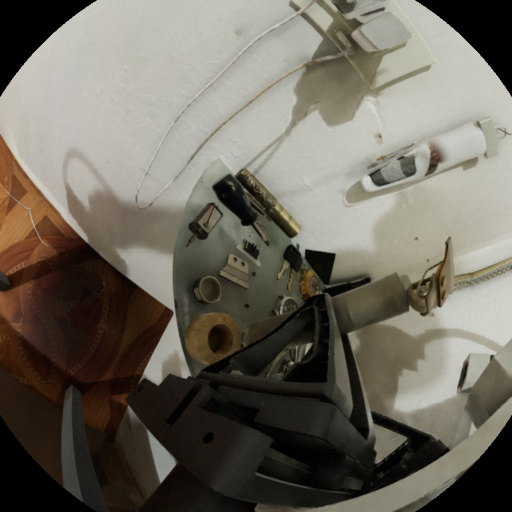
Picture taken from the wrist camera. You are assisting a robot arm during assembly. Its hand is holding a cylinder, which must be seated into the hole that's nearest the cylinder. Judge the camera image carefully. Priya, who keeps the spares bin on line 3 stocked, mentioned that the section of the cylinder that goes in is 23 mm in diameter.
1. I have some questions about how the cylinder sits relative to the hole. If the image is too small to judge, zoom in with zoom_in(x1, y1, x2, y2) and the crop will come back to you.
zoom_in(160, 230, 350, 420)
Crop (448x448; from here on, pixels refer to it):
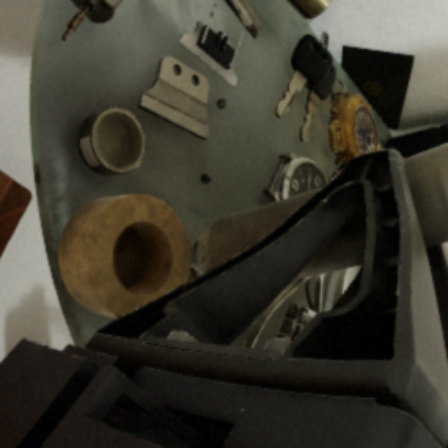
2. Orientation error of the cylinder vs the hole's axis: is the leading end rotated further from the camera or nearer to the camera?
Nearer
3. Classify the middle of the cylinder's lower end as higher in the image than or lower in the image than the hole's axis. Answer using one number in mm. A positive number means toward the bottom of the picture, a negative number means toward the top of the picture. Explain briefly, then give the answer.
Leading end at (217, 255), hole at (143, 258)
Gap along the axis ≈ 17.6 mm
Pushed straight in, it lands at (179, 255)
Its miss has a component of 4.3 px toward the top of the picture
Scale that way ≈ 2.99 px/mm
Offset = 4.3 / 2.99 = 1.4 mm
Answer: -1.4
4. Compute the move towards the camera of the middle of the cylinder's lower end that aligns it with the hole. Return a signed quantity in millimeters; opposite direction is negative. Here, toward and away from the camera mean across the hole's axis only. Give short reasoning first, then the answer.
Leading end at (217, 255), hole at (143, 258)
Gap along the axis ≈ 17.6 mm
Pushed straight in, it lands at (179, 255)
Its miss has a component of 35.4 px further from the camera
Scale that way ≈ 2.36 px/mm
Offset = 35.4 / 2.36 = 15.0 mm
Answer: +15.0
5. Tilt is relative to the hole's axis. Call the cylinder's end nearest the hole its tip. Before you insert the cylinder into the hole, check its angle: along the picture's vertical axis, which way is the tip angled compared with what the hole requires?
Down
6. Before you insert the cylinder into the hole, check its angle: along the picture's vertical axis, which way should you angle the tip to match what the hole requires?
Up
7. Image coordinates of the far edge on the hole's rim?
(172, 259)
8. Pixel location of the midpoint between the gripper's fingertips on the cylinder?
(396, 195)
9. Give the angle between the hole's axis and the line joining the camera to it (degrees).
38°
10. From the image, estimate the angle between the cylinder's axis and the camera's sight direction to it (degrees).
51°
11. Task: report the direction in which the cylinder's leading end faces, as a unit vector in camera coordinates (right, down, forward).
[-0.77, 0.39, 0.50]
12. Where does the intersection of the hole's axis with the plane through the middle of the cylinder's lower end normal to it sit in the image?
(181, 259)
